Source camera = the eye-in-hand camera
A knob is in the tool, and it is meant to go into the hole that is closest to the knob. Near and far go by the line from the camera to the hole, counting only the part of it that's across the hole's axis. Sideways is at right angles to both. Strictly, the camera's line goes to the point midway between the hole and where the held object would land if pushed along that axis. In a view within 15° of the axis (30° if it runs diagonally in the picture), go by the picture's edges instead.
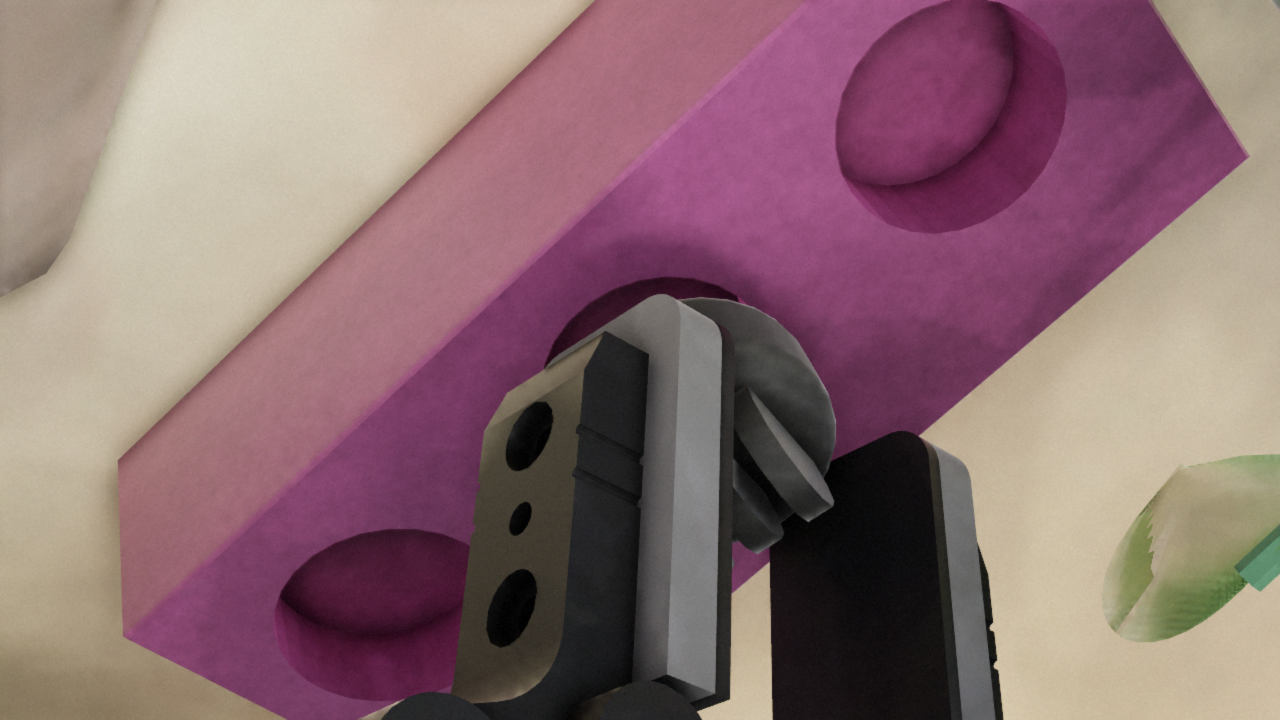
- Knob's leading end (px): (690, 400)
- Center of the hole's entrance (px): (660, 381)
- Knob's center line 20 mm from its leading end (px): (747, 525)
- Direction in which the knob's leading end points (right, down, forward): [-0.25, -0.58, 0.78]
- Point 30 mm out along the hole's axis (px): (749, 545)
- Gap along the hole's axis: 1.5 cm
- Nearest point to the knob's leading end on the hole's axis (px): (702, 457)
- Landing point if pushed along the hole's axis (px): (649, 325)
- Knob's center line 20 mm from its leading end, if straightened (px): (757, 518)
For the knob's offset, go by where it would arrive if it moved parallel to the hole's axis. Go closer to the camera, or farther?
Farther.
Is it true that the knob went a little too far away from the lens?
No
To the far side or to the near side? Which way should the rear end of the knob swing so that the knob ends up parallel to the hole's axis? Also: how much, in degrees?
Near side, 1 degree
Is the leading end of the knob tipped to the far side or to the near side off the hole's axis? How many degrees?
Near side, 1 degree
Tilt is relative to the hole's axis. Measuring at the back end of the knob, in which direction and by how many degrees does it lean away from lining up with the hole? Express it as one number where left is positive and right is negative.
+3°
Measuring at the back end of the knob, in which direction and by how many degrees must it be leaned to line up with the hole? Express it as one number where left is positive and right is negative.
-3°
